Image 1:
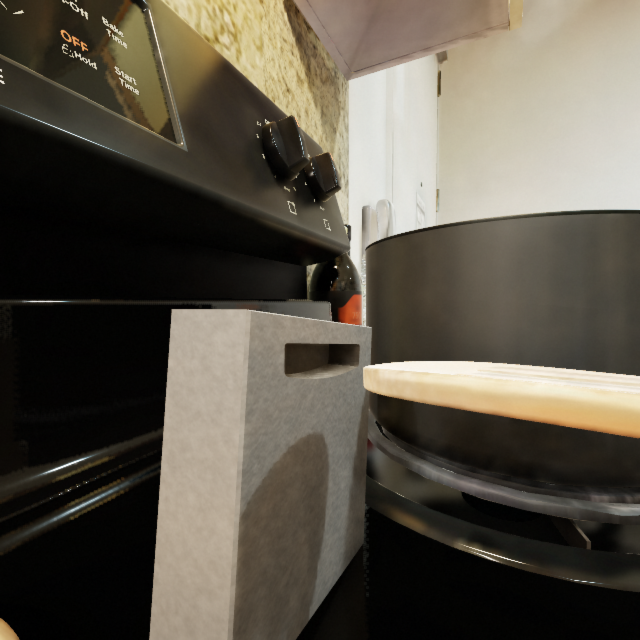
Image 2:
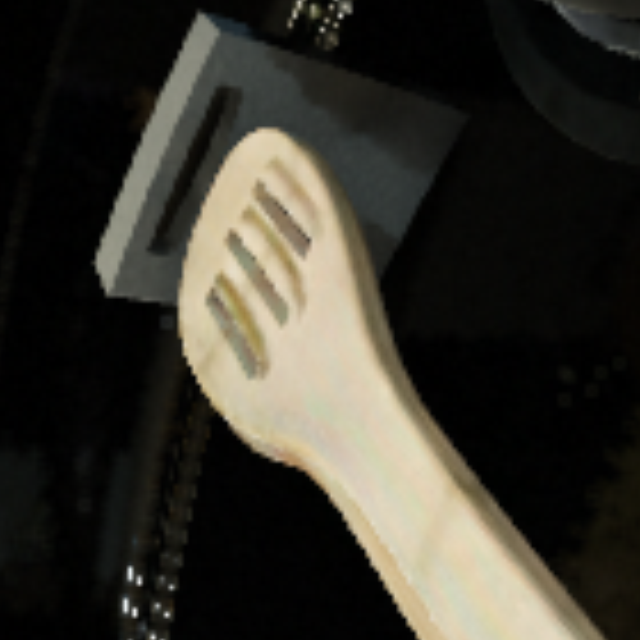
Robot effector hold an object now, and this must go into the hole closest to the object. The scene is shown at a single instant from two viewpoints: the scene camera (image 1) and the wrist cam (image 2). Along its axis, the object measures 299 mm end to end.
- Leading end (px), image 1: (370, 374)
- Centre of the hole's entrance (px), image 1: (329, 360)
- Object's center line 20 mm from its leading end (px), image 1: (451, 381)
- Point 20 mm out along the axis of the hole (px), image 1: (399, 366)
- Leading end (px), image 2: (214, 201)
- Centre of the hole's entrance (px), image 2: (196, 172)
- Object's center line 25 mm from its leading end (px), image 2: (238, 240)
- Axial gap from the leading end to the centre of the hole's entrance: 13.2 mm
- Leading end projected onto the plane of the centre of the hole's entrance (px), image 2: (202, 182)
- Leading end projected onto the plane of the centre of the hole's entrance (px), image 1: (325, 370)

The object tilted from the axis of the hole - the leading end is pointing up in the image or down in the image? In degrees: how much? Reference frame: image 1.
1 degree down

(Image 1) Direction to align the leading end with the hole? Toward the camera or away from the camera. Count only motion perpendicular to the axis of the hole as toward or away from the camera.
Away

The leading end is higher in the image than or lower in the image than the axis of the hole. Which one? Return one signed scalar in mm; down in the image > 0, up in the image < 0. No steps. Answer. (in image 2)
3.5

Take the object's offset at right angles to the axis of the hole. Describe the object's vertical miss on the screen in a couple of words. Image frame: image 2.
Too far down
